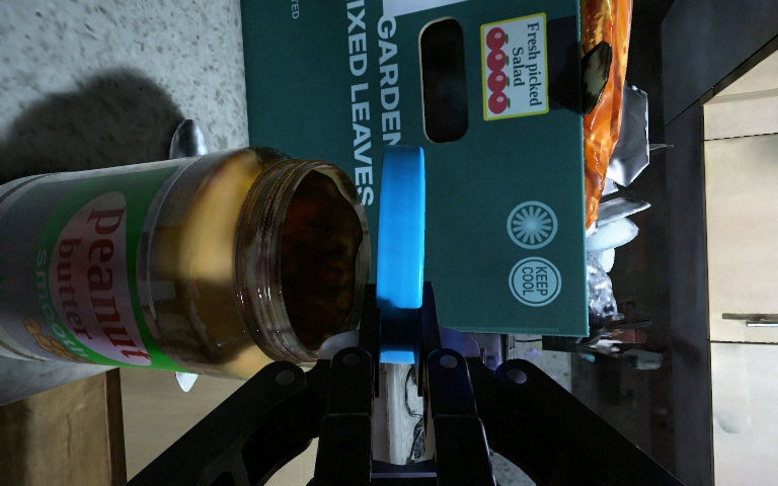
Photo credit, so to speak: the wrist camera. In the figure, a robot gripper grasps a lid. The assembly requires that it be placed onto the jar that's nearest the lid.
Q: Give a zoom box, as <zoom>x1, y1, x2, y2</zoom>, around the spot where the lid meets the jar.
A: <zoom>150, 90, 540, 480</zoom>
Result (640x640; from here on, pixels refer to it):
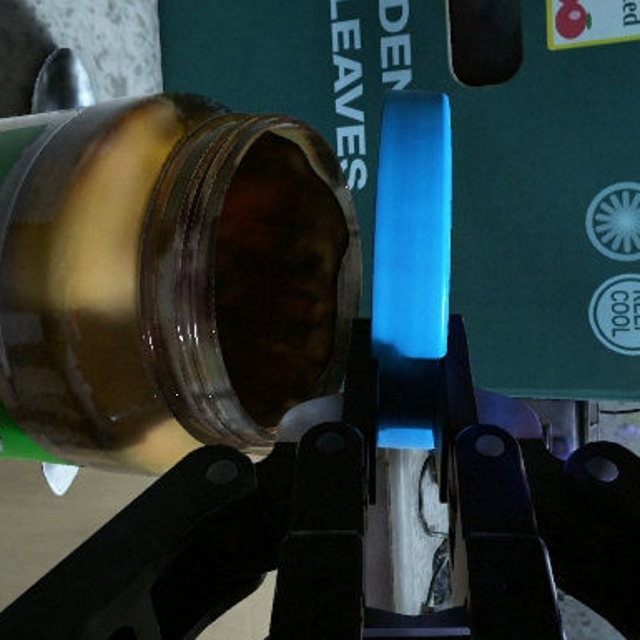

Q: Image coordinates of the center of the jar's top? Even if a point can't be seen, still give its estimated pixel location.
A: (302, 276)

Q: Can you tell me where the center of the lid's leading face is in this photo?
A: (381, 266)

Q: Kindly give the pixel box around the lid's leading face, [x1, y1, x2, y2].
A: [369, 88, 389, 446]

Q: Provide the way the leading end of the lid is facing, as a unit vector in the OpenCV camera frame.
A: [-1.00, -0.03, 0.03]

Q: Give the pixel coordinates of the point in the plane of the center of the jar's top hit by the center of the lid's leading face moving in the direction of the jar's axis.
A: (319, 268)

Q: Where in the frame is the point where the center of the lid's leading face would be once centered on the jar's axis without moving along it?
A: (367, 275)

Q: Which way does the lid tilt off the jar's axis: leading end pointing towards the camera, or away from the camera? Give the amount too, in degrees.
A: towards, 18°

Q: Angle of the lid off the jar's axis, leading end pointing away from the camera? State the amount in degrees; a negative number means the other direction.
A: -18

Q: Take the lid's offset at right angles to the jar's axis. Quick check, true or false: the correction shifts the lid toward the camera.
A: True

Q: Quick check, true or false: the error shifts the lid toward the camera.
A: False

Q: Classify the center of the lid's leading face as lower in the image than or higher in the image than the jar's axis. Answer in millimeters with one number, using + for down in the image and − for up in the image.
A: -2

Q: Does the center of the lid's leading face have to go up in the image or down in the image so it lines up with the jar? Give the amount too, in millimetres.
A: down, 2 mm

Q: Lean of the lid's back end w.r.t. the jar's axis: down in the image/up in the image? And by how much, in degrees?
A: down, 3°

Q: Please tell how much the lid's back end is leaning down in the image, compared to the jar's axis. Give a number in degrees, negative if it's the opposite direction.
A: 3
